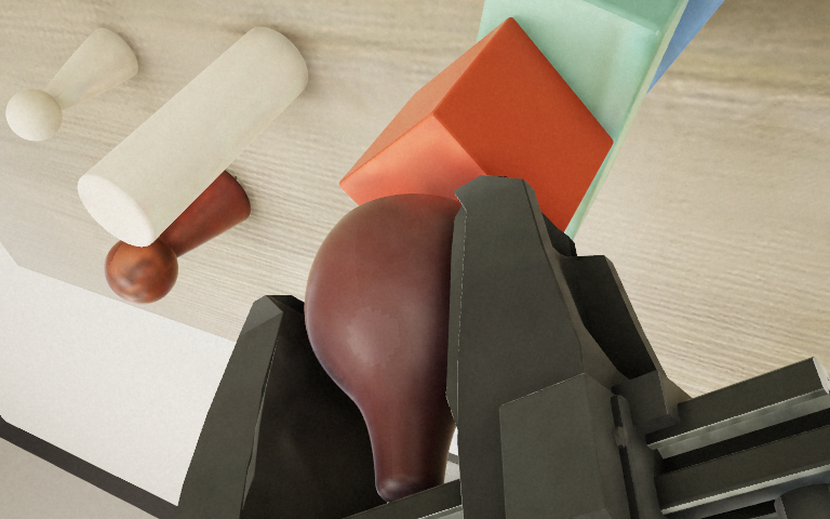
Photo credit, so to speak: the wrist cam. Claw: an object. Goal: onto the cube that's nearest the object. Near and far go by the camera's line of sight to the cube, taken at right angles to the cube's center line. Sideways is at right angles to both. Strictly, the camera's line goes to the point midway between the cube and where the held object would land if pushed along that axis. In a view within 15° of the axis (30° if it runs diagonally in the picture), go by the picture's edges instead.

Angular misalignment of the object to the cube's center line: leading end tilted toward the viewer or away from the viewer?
away
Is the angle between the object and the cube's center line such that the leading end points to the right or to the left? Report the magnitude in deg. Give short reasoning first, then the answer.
Leading end at (415, 256)
30 mm back along its center line: (411, 430)
If it were straight, that would be at (310, 407)
The difference has a component of 94.5 px to the right
At about 7.52 px/mm, that's 94.5 / 7.52 = 12.6 mm
Its tail end leans asin(12.6 / 30) = 25° that way, so its leading end points to the left
Answer: 25 degrees left
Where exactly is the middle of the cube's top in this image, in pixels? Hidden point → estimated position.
(440, 216)
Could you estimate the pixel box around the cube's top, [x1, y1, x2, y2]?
[335, 113, 560, 297]
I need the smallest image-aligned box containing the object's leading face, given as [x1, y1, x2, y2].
[322, 190, 509, 311]
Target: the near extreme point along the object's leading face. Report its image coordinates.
(449, 194)
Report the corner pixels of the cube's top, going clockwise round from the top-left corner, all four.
(335, 185), (430, 113), (560, 250), (448, 297)
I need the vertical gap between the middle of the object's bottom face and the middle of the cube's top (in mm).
9.4
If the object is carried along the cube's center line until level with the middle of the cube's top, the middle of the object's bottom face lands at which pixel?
(442, 217)
